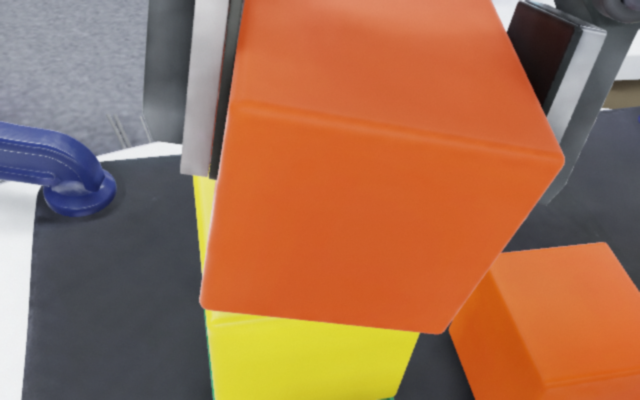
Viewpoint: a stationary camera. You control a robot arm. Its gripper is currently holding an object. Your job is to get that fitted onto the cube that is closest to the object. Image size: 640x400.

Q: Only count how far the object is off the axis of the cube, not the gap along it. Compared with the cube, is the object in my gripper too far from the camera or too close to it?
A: It's too close to the camera.
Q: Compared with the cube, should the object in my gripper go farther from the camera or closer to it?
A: It should go farther from the camera.
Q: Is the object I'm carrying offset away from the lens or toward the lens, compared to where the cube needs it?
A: It's offset toward the lens.
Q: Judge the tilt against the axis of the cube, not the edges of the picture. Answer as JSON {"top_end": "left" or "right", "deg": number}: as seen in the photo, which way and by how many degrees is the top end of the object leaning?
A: {"top_end": "right", "deg": 9}
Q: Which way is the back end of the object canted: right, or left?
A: It's canted right.
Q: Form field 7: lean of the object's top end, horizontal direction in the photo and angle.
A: Right, 9°
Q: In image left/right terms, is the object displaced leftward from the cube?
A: No
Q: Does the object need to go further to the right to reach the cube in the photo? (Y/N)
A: N
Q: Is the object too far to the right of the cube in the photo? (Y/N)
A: Y
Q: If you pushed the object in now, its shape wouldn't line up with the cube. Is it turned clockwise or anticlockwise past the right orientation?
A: It's turned clockwise past it.
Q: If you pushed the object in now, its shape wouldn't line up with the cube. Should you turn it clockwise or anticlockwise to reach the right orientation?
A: Turn it anticlockwise.
